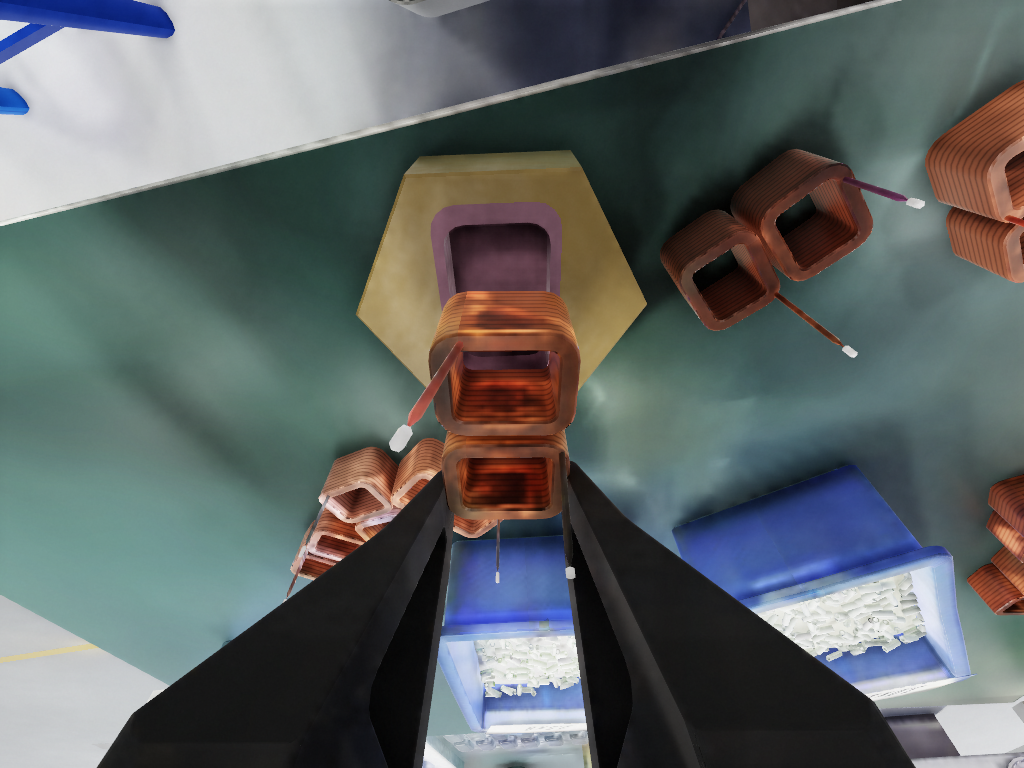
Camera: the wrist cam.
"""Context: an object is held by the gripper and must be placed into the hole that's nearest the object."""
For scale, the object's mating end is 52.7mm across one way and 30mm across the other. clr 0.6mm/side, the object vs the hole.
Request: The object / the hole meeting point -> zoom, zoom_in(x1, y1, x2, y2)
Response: zoom_in(180, 168, 780, 768)
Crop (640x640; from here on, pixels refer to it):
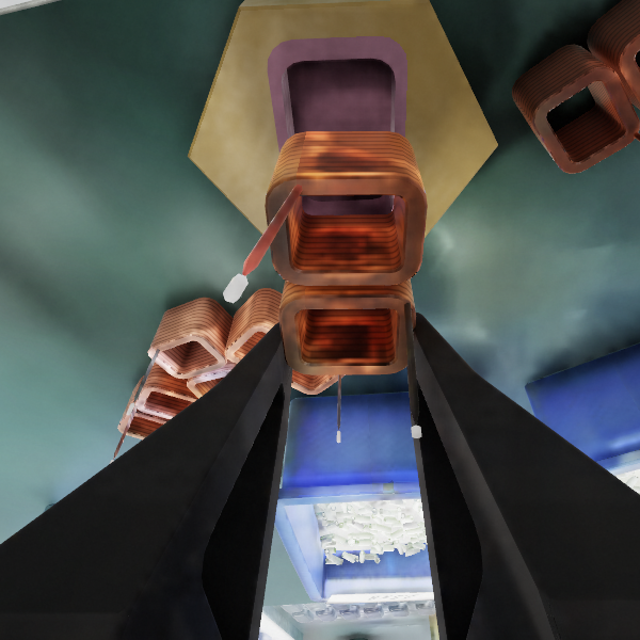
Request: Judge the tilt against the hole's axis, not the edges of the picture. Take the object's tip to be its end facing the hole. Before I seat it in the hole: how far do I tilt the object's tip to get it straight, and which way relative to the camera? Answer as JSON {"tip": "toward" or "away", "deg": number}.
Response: {"tip": "toward", "deg": 5}
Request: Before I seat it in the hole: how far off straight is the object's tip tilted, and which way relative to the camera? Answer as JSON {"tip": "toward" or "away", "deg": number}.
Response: {"tip": "away", "deg": 5}
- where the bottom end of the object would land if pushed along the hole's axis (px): [348, 166]
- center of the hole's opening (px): [342, 151]
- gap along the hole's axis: 32.7 mm
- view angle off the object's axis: 33°
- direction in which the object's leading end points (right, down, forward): [0.00, -0.54, 0.84]
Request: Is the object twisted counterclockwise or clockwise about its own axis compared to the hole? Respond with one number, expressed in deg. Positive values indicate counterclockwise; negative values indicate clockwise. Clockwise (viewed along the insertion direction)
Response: -2
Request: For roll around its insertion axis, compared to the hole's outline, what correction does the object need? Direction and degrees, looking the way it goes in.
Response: Counterclockwise 2°
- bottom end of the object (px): [348, 232]
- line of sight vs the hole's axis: 28°
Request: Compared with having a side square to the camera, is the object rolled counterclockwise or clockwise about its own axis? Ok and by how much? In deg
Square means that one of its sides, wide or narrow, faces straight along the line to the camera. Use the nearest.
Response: counterclockwise, 2°
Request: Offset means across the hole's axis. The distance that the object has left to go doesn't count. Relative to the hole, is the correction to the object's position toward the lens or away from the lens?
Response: Toward the lens
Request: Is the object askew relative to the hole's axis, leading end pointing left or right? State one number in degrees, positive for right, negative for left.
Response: +1
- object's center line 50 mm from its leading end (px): [344, 407]
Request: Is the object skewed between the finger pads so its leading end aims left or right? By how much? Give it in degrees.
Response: 0°
